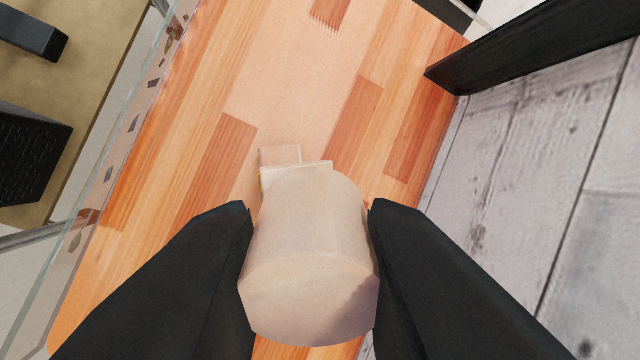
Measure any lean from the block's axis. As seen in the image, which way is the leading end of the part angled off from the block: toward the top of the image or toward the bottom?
top
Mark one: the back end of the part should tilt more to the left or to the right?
right
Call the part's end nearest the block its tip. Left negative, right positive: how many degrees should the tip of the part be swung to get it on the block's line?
-11°
